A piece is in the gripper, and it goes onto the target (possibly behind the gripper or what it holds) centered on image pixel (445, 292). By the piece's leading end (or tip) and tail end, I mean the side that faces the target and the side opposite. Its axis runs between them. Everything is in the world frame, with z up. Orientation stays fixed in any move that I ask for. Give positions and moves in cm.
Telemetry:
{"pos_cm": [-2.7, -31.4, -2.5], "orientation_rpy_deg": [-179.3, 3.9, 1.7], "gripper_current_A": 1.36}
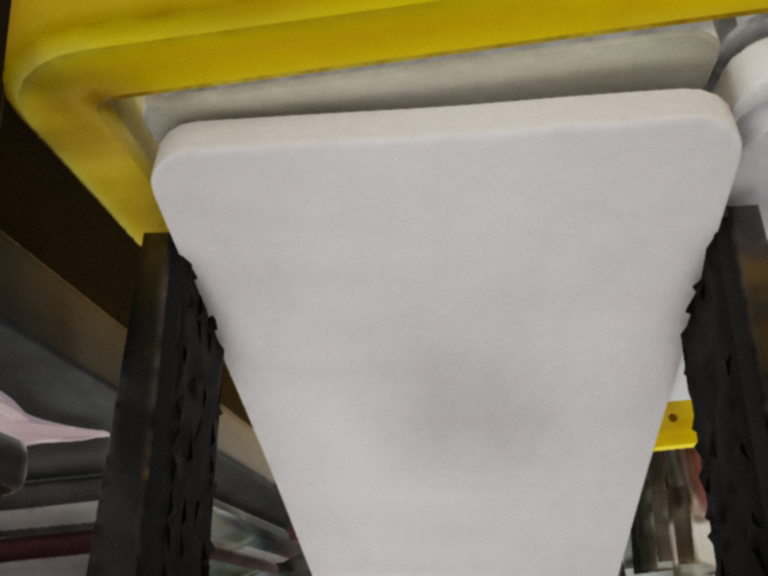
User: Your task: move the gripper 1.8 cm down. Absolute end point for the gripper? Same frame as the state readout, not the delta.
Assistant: [-2.7, -31.4, -4.3]
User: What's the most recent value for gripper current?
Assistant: 1.36 A
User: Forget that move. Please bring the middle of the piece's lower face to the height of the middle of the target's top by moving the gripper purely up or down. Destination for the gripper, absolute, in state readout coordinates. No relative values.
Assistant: [-2.7, -31.4, -5.4]
